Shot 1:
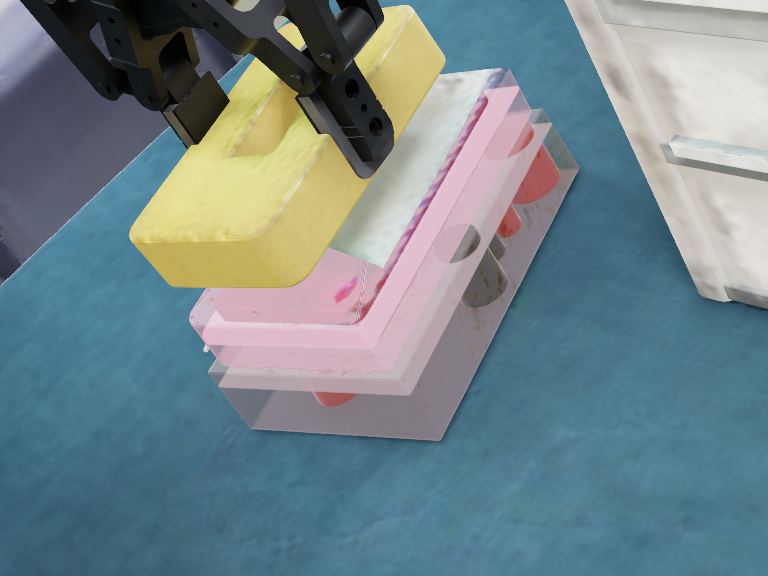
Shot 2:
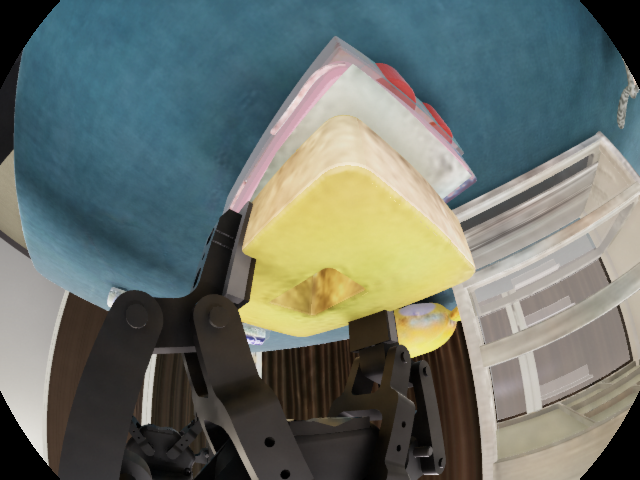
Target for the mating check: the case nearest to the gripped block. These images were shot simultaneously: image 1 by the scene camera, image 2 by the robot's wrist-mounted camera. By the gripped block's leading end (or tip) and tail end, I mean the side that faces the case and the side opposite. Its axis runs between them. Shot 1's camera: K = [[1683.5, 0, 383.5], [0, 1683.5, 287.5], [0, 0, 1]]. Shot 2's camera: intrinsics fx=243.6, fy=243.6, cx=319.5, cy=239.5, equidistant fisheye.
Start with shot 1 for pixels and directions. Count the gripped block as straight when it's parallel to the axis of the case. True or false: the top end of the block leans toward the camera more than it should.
False

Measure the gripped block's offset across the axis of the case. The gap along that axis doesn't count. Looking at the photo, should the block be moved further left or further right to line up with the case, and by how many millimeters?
Further right, 6.9 mm

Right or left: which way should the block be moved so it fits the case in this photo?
right

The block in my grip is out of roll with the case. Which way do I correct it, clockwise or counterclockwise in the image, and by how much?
Counterclockwise, by 4°.

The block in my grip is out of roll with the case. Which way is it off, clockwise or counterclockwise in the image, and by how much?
Clockwise, by 4°.

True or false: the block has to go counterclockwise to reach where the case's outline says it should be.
True.

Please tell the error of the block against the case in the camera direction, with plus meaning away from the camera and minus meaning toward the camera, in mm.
+2.6 mm

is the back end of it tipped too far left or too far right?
left

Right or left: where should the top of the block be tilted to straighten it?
right
